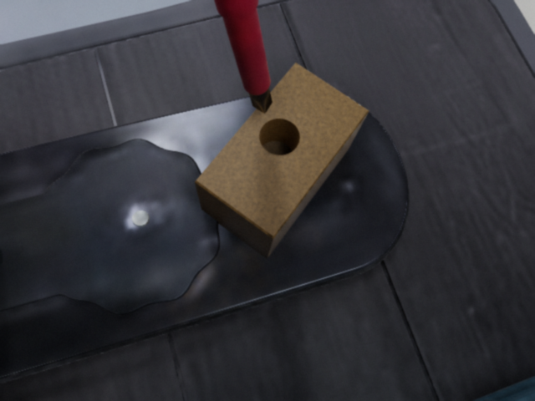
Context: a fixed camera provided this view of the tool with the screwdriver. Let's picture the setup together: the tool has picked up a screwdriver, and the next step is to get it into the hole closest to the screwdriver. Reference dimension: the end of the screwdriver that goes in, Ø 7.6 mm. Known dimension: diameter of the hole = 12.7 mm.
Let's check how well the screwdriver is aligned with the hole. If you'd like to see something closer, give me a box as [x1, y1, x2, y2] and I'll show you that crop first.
[200, 70, 310, 180]
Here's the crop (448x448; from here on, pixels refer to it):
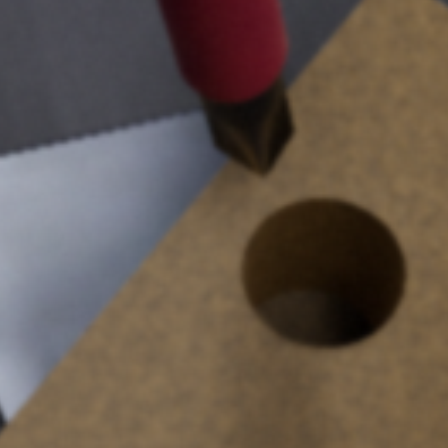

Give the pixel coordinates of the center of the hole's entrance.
(324, 272)

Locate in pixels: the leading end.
(262, 170)

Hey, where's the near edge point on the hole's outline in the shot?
(313, 348)

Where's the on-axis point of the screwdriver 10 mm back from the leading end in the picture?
(245, 98)

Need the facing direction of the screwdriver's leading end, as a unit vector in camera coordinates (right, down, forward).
[0.11, 0.33, 0.94]

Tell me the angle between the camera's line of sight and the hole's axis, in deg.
26°

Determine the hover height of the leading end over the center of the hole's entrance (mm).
5 mm

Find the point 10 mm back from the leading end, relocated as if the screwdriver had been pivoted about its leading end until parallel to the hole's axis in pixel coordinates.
(270, 101)

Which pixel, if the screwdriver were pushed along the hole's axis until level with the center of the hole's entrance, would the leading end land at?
(259, 202)

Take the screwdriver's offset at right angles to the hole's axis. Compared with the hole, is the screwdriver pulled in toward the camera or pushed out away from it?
Pushed out

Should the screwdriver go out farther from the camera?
No

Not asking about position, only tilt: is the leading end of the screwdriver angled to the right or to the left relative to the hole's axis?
right

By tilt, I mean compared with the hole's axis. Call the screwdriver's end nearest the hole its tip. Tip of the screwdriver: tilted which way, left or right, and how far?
10° to the right

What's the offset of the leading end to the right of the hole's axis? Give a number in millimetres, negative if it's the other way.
-6

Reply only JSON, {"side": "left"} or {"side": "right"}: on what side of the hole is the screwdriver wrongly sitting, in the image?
{"side": "left"}
